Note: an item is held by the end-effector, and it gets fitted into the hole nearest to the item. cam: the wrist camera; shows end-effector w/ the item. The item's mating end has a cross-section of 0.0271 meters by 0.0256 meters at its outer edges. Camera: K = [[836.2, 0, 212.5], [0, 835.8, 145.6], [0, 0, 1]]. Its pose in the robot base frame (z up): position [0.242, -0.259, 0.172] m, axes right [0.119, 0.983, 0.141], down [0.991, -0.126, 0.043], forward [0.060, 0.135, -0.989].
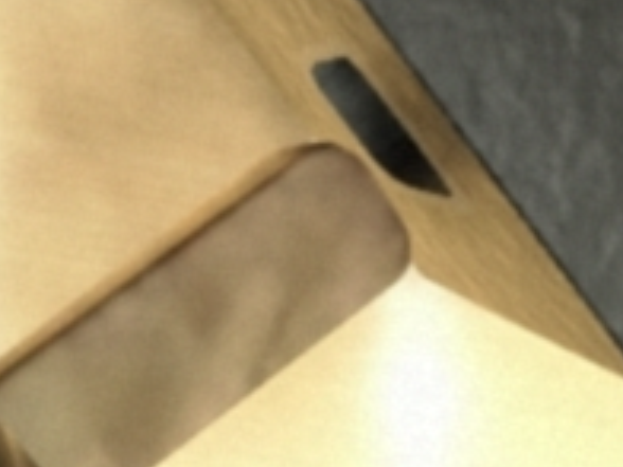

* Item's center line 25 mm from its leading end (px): (236, 283)
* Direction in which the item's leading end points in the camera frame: [0.76, -0.57, 0.31]
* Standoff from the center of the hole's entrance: 0.0088 m
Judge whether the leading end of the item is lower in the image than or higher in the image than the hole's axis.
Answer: Lower
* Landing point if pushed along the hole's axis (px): (389, 157)
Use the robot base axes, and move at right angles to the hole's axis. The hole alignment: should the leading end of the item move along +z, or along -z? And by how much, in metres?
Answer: 0.0040 m +z
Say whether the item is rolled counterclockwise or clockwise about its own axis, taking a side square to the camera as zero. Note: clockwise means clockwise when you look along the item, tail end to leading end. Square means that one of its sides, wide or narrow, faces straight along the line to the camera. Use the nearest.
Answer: Clockwise
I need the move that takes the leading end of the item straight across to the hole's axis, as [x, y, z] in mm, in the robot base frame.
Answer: [-5.8, -3.6, 4.0]
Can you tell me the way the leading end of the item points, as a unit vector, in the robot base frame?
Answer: [-0.46, 0.86, -0.22]
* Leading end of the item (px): (349, 191)
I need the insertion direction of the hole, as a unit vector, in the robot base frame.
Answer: [-0.53, 0.85, 0.00]
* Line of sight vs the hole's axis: 76 deg
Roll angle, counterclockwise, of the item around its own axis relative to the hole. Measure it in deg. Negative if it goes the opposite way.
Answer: -2
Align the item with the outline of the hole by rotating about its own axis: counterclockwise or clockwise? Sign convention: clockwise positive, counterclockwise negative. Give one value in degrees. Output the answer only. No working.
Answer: -2
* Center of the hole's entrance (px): (372, 126)
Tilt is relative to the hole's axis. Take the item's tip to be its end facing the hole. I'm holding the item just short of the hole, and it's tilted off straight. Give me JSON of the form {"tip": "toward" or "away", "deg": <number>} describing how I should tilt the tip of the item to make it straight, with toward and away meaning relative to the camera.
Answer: {"tip": "toward", "deg": 14}
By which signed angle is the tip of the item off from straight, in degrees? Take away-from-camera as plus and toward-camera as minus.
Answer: +14°
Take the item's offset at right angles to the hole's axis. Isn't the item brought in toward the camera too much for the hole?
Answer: No
